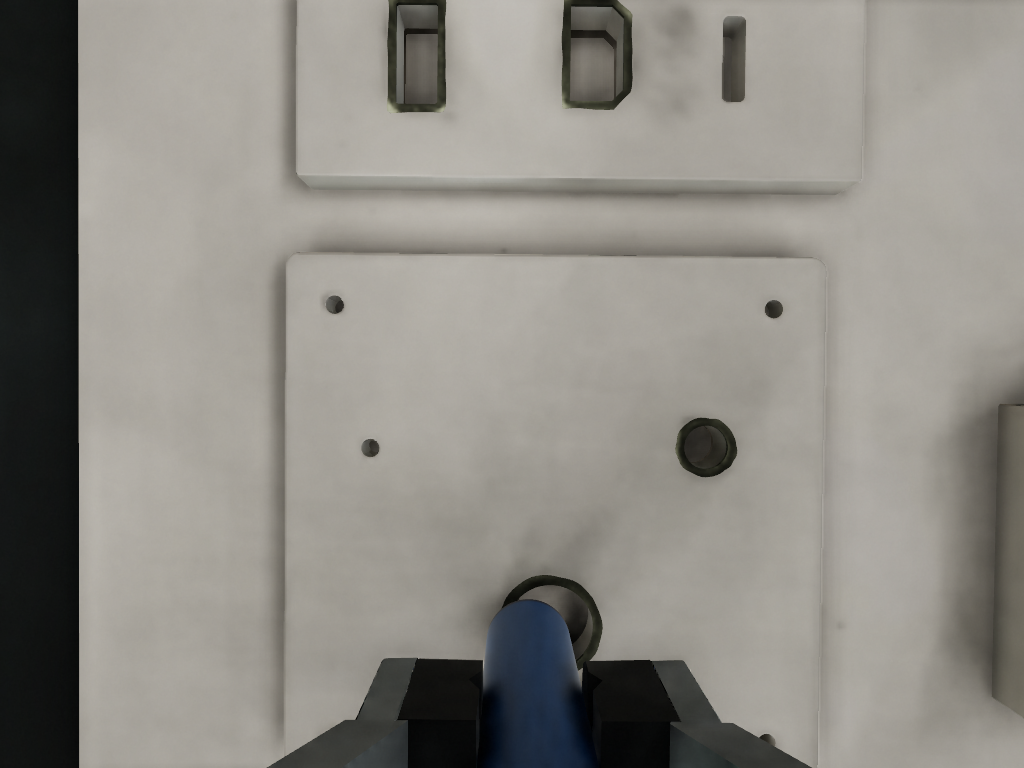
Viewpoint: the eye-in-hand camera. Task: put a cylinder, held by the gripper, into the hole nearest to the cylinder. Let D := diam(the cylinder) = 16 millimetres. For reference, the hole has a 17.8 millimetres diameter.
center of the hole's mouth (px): (550, 628)
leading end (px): (528, 639)
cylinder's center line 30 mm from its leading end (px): (534, 739)
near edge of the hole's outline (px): (545, 585)
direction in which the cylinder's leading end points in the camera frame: [0.00, -0.01, 1.00]
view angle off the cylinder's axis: 24.9 degrees
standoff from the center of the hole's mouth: 7.9 mm
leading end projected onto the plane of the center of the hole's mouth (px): (526, 621)
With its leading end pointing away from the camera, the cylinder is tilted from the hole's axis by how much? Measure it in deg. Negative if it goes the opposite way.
0.5
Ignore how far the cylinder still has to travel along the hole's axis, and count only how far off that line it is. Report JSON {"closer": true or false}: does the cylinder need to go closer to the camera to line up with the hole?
{"closer": false}
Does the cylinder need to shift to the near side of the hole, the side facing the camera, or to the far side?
far
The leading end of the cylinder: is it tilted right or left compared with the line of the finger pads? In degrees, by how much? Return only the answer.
0.0 degrees
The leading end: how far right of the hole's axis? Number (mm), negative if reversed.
-4.6
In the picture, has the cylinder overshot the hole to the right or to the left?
It has overshot to the left.
